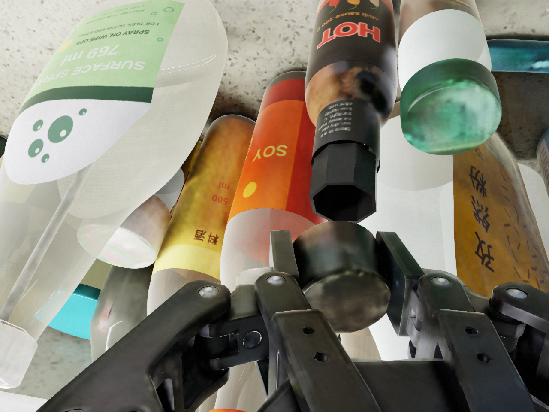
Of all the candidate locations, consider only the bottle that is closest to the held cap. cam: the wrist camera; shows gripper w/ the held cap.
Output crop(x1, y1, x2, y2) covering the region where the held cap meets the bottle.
crop(230, 120, 470, 360)
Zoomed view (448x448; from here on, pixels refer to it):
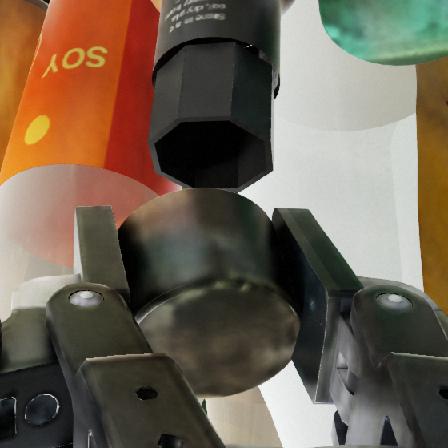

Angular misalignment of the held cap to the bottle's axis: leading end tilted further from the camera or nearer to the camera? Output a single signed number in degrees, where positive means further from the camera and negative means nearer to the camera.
+13

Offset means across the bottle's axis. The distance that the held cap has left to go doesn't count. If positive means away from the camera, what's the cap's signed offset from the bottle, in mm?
+1.3 mm

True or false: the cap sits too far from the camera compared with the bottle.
True

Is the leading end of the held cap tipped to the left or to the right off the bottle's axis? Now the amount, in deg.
Left, 11°

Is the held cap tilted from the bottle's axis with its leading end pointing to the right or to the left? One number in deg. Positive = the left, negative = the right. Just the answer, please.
+11

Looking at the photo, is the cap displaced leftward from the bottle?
Yes
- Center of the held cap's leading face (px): (192, 249)
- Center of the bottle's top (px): (210, 155)
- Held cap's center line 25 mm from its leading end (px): (211, 347)
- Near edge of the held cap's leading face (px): (193, 186)
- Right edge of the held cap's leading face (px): (275, 246)
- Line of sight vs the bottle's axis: 51°
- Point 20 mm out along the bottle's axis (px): (205, 232)
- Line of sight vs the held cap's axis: 45°
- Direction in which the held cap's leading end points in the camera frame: [-0.03, -0.62, 0.78]
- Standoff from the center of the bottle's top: 23.7 mm
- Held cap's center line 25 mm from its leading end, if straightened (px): (183, 363)
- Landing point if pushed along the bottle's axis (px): (200, 158)
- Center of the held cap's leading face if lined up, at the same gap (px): (203, 247)
